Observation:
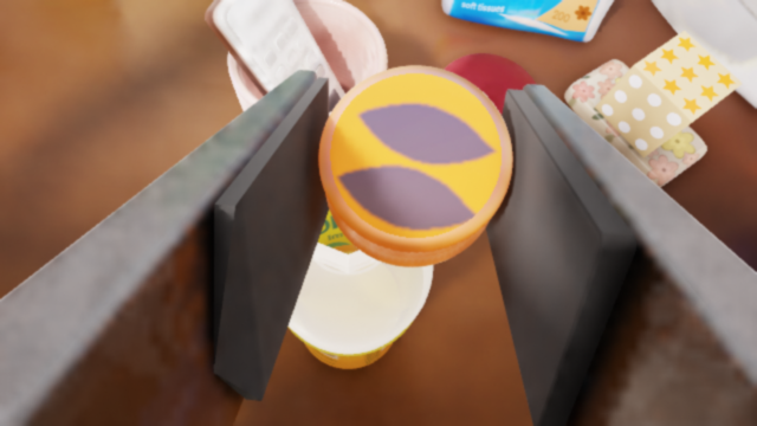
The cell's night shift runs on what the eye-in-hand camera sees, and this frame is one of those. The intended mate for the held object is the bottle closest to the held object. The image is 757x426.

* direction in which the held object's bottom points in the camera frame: [0.03, 0.17, 0.98]
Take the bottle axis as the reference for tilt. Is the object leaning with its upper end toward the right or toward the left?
Its upper end is leaning toward the left.
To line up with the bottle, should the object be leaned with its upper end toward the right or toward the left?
Its upper end should be leaned toward the right.
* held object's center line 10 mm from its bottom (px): x=412, y=169
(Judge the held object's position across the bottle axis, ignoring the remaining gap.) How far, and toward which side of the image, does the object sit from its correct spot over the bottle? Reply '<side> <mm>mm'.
right 13.4mm
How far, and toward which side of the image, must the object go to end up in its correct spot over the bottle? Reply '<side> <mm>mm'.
left 13.4mm
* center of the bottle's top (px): x=348, y=208
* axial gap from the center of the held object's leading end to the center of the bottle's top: 32.5 mm
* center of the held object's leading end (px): x=410, y=182
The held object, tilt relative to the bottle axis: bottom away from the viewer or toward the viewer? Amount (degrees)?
9.8° away
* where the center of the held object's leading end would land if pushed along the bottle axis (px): x=395, y=229
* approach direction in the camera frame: [-0.06, 0.33, 0.94]
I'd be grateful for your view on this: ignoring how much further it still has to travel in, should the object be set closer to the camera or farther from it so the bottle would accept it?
farther
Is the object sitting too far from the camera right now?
No
